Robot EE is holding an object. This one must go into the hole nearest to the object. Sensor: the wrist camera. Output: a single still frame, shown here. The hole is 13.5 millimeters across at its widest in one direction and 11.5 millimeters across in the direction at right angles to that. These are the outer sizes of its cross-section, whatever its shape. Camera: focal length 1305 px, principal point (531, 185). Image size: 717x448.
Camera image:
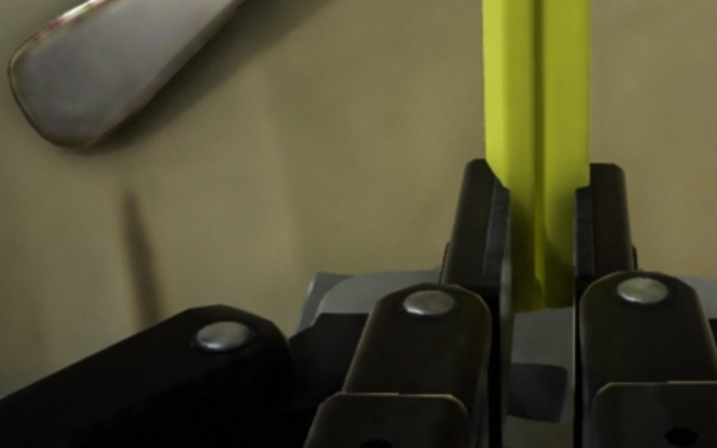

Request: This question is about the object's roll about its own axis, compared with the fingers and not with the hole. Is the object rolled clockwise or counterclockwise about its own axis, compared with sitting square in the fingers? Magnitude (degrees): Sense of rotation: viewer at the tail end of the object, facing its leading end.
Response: counterclockwise, 17°

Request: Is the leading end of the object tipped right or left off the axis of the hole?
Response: right

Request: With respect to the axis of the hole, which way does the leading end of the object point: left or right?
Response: right

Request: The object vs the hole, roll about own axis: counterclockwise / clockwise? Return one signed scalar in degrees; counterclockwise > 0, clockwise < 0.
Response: 17

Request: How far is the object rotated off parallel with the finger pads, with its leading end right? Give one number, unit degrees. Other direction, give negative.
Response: 0
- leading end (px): (536, 297)
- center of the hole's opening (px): (525, 389)
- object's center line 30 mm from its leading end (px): (534, 78)
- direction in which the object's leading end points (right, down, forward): [0.01, 0.91, 0.42]
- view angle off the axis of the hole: 56°
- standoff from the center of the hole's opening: 13.8 mm
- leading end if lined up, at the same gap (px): (538, 300)
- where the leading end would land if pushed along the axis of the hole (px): (523, 386)
